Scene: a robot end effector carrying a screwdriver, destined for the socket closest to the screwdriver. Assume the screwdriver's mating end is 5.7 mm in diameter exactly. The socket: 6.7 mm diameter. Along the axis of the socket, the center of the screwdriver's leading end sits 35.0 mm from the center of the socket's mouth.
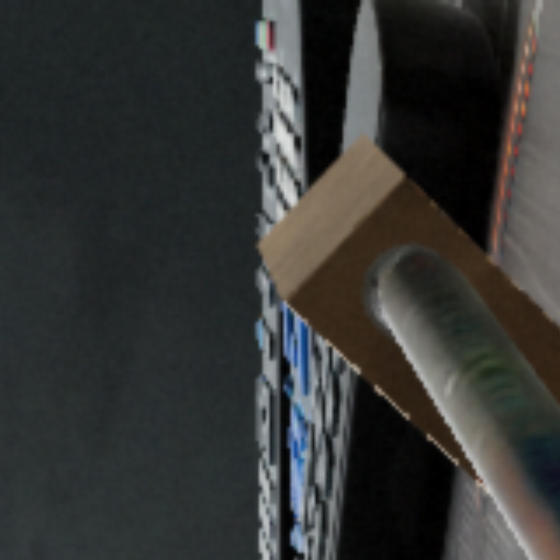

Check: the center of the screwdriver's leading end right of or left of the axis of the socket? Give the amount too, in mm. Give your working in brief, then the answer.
Leading end at [397, 257], socket at [411, 293]
Gap along the axis ≈ 35.0 mm
Pushed straight in, it lands at [347, 192]
Its miss has a component of 58.6 px left
Scale that way ≈ 12.71 px/mm
Offset = 58.6 / 12.71 = 4.6 mm
=> left, 4.6 mm
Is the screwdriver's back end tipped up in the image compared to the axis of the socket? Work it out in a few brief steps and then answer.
Leading end at [397, 257]
30 mm back along its center line: [488, 394]
If it were straight, that would be at [458, 336]
The difference has a component of 60.9 px down in the image
At about 17.78 px/mm, that's 60.9 / 17.78 = 3.4 mm
Its back end leans asin(3.4 / 30) = 7° that way, so its leading end points up in the image
=> no
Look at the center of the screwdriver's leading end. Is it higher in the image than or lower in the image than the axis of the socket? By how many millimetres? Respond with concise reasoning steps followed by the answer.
Leading end at [397, 257], socket at [411, 293]
Gap along the axis ≈ 35.0 mm
Pushed straight in, it lands at [347, 192]
Its miss has a component of 103.2 px up in the image
Scale that way ≈ 12.76 px/mm
Offset = 103.2 / 12.76 = 8.1 mm
=> higher, 8.1 mm
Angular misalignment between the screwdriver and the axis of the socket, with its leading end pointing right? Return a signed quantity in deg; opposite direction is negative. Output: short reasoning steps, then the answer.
Leading end at [397, 257]
30 mm back along its center line: [488, 394]
If it were straight, that would be at [458, 336]
The difference has a component of 28.4 px right
At about 17.85 px/mm, that's 28.4 / 17.85 = 1.6 mm
Its back end leans asin(1.6 / 30) = 3° that way, so its leading end points left
=> -3
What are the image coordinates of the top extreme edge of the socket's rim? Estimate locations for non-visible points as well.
[409, 251]
